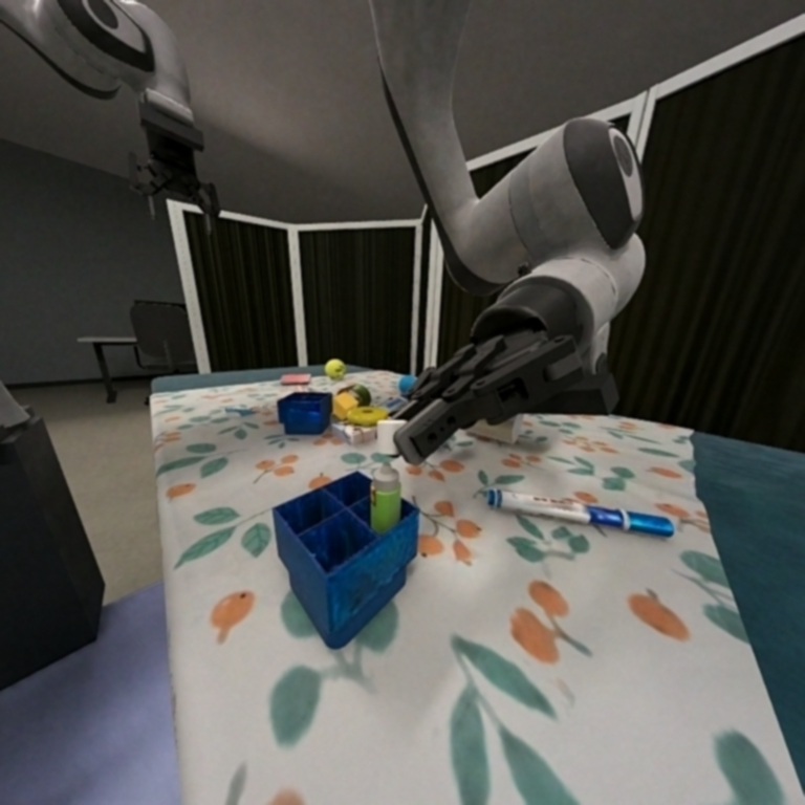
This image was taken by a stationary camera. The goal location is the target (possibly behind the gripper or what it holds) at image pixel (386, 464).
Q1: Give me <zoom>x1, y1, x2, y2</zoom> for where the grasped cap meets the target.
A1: <zoom>340, 360, 450, 470</zoom>
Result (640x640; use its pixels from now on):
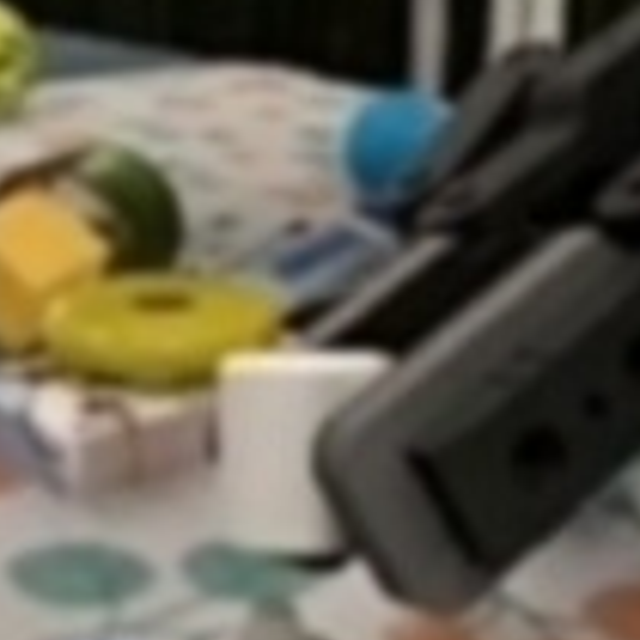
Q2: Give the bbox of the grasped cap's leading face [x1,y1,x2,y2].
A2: [218, 524, 394, 554]
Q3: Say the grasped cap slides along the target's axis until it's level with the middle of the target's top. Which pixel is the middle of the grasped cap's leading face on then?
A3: (305, 584)
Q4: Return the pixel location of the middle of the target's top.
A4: (272, 607)
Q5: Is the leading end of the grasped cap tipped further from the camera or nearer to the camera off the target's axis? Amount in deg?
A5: 17° nearer
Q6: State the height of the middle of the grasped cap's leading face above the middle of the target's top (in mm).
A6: 5
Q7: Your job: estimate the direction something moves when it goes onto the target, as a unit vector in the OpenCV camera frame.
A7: [-0.03, 0.96, 0.27]
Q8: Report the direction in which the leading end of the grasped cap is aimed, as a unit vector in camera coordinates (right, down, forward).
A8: [-0.01, 1.00, -0.03]
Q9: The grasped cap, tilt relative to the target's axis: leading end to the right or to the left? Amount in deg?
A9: 0°
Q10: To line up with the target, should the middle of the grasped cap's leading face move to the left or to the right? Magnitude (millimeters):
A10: 3 mm left
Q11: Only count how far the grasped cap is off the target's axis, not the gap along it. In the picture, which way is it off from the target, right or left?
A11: right
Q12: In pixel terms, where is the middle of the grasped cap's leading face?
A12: (306, 538)
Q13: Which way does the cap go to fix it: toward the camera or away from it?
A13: Toward the camera, 5 mm.
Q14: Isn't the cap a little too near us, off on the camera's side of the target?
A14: No
